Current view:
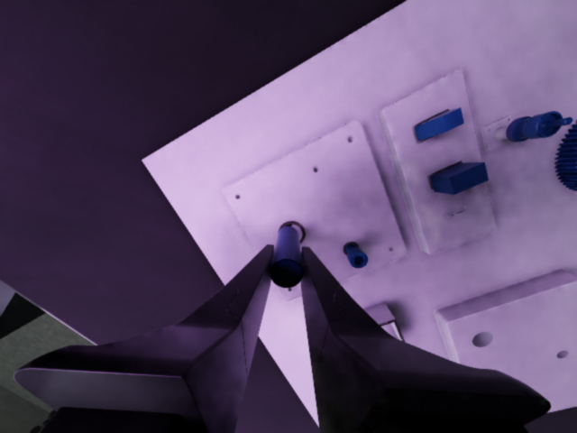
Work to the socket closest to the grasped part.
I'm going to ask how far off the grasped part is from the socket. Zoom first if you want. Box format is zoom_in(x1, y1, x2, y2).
zoom_in(230, 200, 330, 300)
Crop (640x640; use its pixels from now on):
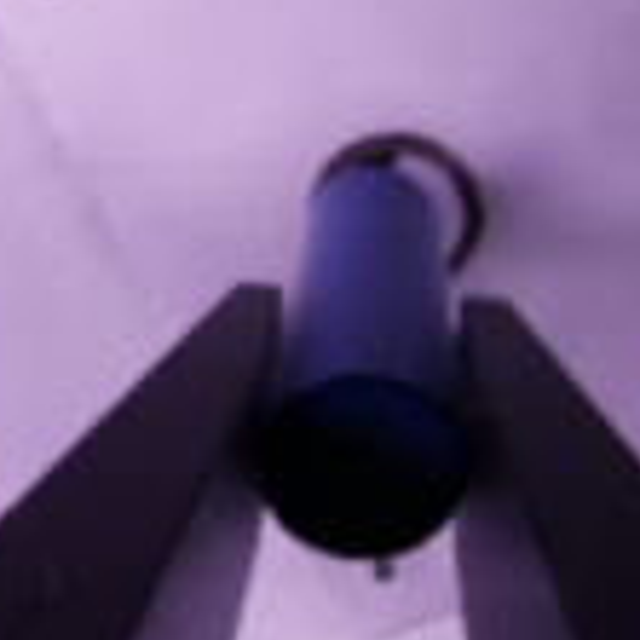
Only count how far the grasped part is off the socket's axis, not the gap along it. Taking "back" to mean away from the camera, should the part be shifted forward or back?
back
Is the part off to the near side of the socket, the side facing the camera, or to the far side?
near
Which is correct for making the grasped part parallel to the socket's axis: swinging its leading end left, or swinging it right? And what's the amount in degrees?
right, 1°
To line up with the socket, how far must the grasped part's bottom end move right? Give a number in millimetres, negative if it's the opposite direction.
2.4
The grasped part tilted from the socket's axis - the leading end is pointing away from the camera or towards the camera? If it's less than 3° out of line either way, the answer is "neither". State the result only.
neither
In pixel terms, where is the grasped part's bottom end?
[373, 228]
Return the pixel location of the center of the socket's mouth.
[394, 218]
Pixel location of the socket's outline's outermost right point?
[463, 223]
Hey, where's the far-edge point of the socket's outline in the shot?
[389, 281]
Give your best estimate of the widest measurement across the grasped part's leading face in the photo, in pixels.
137 px
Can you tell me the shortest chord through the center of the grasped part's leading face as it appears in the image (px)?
127 px
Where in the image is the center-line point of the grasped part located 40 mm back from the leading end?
[366, 407]
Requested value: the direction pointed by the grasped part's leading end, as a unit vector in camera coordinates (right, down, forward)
[0.01, -0.26, 0.96]
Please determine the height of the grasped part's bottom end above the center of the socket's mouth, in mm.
7.5 mm
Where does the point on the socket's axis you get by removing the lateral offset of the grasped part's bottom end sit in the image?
[393, 241]
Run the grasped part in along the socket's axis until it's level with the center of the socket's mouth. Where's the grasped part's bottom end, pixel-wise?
[375, 206]
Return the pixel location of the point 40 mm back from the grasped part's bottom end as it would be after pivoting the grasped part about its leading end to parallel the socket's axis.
[355, 406]
